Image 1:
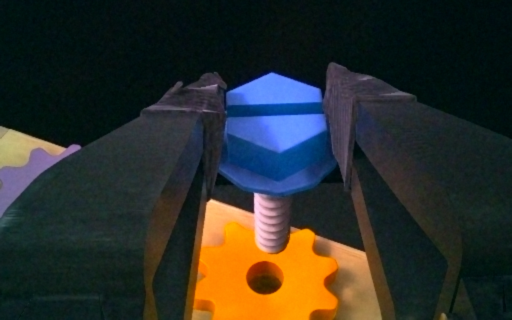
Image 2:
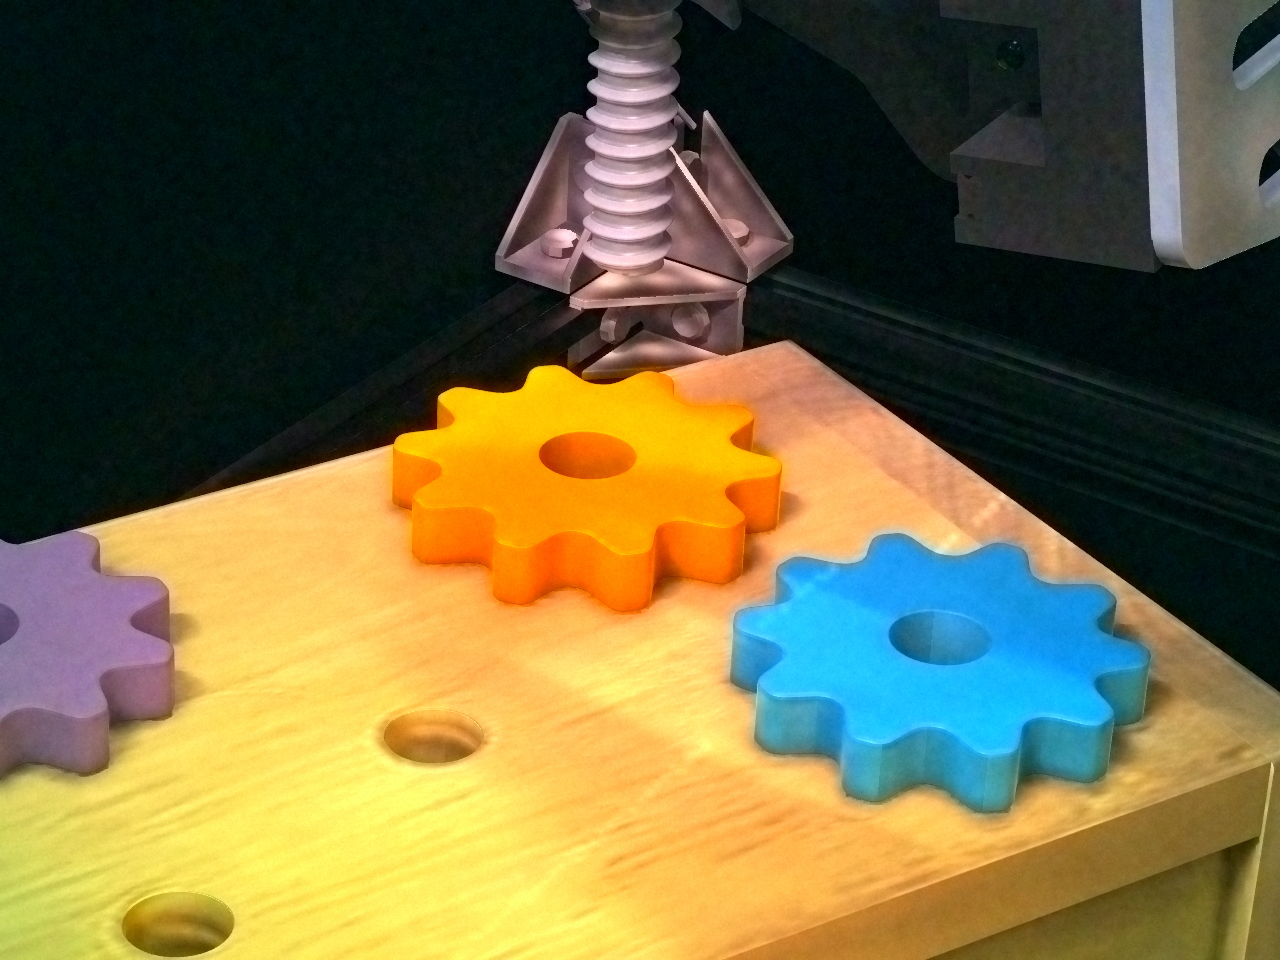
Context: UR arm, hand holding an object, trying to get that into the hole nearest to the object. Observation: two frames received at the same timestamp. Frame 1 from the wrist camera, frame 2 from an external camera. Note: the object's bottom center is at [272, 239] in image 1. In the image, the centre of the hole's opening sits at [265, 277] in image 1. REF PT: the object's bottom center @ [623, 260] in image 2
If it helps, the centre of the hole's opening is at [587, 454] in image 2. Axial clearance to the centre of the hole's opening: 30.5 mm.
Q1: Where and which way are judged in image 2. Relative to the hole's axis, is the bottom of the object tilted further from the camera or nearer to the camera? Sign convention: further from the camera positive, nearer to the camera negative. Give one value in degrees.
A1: 0.7
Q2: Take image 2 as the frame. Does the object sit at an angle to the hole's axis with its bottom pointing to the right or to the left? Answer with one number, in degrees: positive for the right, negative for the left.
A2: 0.3
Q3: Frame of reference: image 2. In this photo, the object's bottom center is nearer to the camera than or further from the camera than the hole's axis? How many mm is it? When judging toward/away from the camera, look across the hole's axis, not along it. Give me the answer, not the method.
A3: nearer, 0.4 mm
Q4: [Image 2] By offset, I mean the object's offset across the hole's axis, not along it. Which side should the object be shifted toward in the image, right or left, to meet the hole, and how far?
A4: Left, 3.7 mm
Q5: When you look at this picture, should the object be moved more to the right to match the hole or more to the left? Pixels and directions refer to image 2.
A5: left
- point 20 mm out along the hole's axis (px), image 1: [266, 247]
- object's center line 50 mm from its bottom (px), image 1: [274, 134]
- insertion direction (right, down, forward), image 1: [-0.01, 0.64, 0.77]
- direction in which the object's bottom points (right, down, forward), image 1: [0.01, 0.64, 0.77]
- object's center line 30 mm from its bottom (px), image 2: [630, 57]
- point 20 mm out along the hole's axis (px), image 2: [592, 327]
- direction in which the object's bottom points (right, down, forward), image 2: [-0.04, 0.86, 0.51]
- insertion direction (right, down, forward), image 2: [-0.04, 0.87, 0.50]
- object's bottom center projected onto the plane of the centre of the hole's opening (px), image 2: [614, 457]
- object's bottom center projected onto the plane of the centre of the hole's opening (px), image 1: [270, 285]
